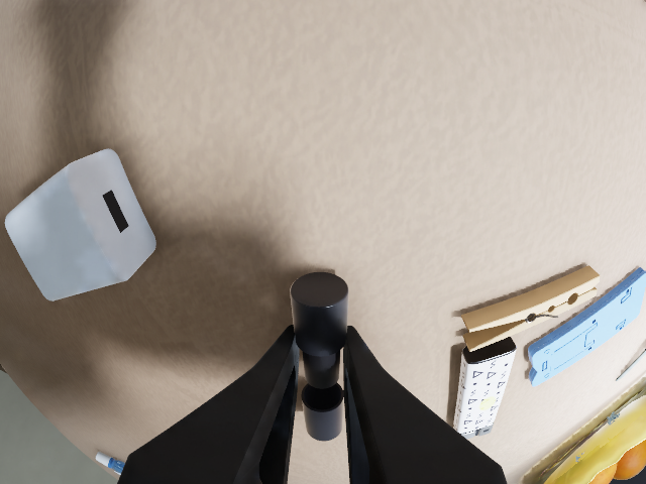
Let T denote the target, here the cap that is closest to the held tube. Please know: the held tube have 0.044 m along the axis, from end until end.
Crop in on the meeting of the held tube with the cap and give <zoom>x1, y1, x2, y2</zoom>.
<zoom>250, 230, 440, 420</zoom>
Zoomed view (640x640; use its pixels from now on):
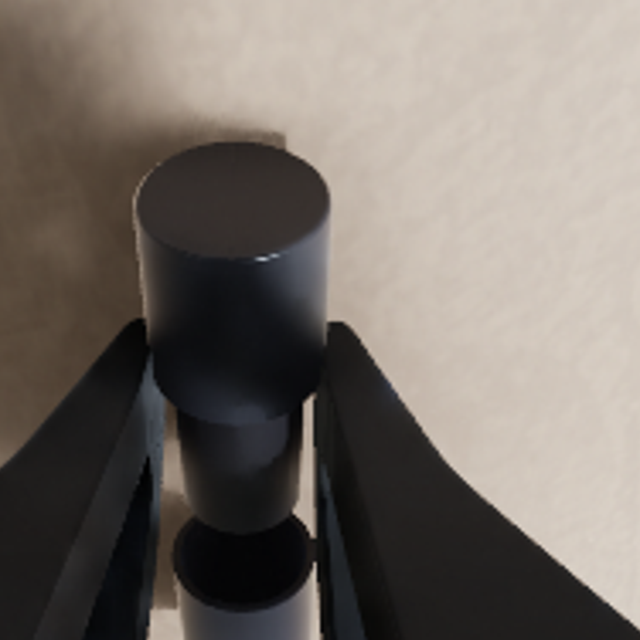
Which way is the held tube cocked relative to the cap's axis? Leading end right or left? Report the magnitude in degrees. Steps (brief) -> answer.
Leading end at (242, 486)
30 mm back along its center line: (236, 304)
If it were straight, that would be at (233, 299)
The difference has a component of 2.9 px right
At about 10.4 px/mm, that's 2.9 / 10.4 = 0.3 mm
Its back end leans asin(0.3 / 30) = 1° that way, so its leading end points left
So: Left, 1°
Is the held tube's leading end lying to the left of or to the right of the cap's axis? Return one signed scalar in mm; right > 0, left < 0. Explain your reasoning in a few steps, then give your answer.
Leading end at (242, 486), cap at (243, 552)
Gap along the axis ≈ 11.9 mm
Pushed straight in, it lands at (244, 542)
Its miss has a component of 1.8 px right
Scale that way ≈ 8.15 px/mm
Offset = 1.8 / 8.15 = 0.2 mm
So: +0.2
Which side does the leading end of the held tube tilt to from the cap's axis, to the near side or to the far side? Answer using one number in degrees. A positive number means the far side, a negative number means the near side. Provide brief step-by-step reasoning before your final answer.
If it were straight, the held tube would be seen about 38° from end-on
It's seen about 36° from end-on
Its back end leans 38 - 36 = 2° to the near side, so its leading end points to the far side
So: +2
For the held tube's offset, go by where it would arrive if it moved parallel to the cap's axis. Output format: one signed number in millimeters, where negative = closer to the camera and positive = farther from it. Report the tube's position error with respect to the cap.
1.5
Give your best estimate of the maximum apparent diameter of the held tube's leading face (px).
118 px
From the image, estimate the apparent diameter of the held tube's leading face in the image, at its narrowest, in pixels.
91 px
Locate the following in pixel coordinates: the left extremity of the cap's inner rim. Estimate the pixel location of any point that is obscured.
(180, 554)
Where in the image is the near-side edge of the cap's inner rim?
(246, 604)
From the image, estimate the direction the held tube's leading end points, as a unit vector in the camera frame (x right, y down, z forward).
[0.02, 0.87, 0.48]
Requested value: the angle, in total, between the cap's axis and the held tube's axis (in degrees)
2°
